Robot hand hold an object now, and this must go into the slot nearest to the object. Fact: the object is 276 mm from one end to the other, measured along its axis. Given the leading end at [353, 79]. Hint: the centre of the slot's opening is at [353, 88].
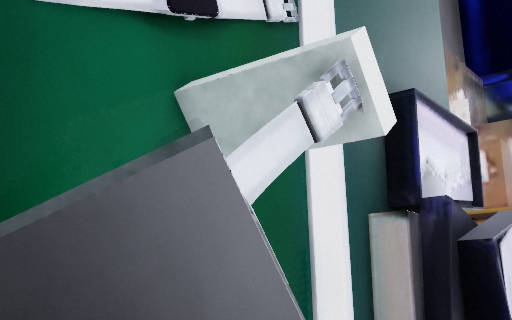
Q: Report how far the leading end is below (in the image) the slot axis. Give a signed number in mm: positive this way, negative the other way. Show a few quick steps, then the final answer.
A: Leading end at [353, 79], slot at [353, 88]
Gap along the axis ≈ 4.6 mm
Pushed straight in, it lands at [357, 76]
Its miss has a component of 12.8 px up in the image
Scale that way ≈ 2.17 px/mm
Offset = 12.8 / 2.17 = 5.9 mm
Answer: -5.9
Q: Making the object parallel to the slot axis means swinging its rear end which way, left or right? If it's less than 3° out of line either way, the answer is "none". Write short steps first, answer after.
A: Leading end at [353, 79]
50 mm back along its center line: [284, 138]
If it were straight, that would be at [303, 126]
The difference has a component of 19.8 px left
At about 2.56 px/mm, that's 19.8 / 2.56 = 7.7 mm
Its rear end leans asin(7.7 / 50) = 9° that way, so its leading end points right
Answer: Right
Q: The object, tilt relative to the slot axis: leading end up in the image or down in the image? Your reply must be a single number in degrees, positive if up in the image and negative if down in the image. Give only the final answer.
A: 9
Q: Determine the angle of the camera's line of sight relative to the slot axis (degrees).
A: 29°
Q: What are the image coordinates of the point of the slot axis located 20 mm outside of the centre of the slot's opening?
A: [335, 105]
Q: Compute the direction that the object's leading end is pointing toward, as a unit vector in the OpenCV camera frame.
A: [0.61, -0.52, 0.60]
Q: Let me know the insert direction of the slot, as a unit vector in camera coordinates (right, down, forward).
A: [0.49, -0.44, 0.76]
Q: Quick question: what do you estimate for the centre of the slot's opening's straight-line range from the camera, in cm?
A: 25.2 cm
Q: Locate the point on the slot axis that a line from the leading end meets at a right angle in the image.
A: [349, 92]
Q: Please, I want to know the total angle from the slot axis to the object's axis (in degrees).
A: 12°
